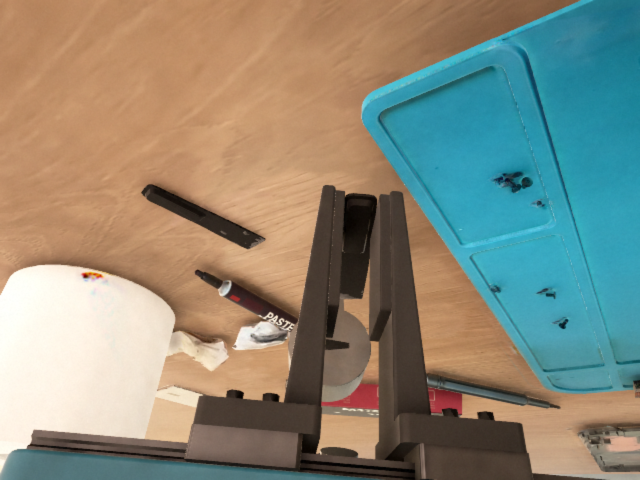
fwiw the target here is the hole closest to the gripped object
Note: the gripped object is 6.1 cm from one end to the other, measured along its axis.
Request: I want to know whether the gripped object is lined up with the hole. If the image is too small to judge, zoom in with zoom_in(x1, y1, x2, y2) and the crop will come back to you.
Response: zoom_in(230, 230, 410, 410)
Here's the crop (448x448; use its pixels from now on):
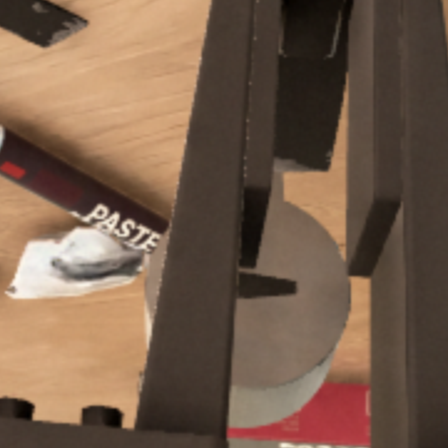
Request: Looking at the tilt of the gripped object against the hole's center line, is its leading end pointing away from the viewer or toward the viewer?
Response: toward
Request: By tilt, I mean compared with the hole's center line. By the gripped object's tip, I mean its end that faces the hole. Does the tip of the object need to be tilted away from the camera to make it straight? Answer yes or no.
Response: yes
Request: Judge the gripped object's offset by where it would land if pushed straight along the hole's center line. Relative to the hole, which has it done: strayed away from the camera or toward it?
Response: away
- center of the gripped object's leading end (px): (282, 172)
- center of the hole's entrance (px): (248, 285)
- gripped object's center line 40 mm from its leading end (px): (310, 20)
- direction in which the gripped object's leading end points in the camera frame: [-0.06, 0.63, 0.78]
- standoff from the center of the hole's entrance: 26.7 mm
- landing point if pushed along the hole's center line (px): (270, 237)
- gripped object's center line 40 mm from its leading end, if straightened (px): (309, 41)
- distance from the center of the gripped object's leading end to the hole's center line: 10.4 mm
